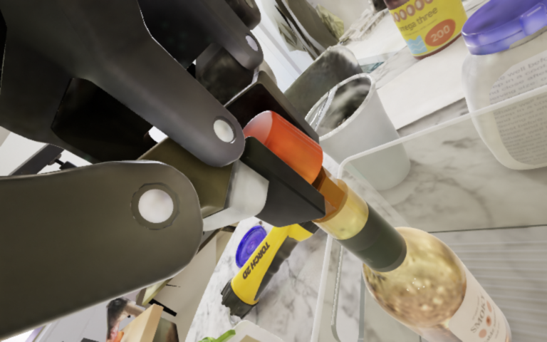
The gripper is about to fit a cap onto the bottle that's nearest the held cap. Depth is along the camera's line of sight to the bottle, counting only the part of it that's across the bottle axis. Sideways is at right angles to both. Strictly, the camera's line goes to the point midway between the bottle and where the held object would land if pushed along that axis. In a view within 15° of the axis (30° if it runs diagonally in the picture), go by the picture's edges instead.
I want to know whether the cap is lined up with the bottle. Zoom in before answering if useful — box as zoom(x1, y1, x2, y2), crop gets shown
zoom(220, 90, 360, 230)
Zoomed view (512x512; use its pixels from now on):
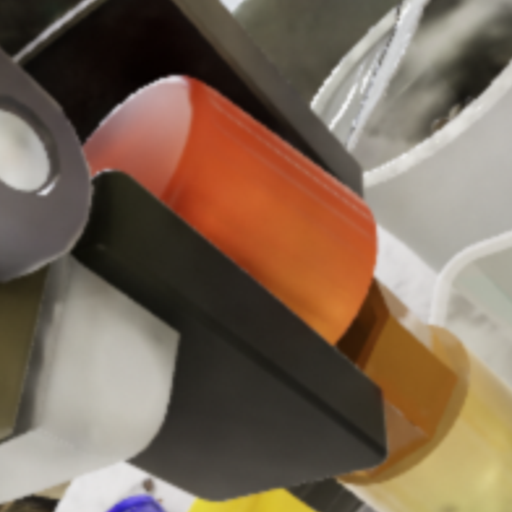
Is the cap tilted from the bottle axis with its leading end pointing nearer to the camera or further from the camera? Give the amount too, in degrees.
8° further
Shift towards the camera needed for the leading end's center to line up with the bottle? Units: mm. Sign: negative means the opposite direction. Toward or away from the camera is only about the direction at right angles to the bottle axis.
-0.2
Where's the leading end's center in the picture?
(281, 288)
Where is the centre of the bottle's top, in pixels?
(314, 344)
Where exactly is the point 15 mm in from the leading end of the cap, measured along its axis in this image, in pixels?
(174, 208)
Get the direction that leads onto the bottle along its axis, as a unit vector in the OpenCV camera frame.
[0.71, 0.58, 0.41]
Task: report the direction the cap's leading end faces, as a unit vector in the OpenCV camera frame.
[0.70, 0.48, 0.53]
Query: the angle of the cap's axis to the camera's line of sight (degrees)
53
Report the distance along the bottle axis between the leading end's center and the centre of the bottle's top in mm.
7.4 mm
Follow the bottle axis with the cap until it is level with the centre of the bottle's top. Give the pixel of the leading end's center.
(329, 330)
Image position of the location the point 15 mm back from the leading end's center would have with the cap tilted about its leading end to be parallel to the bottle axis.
(174, 193)
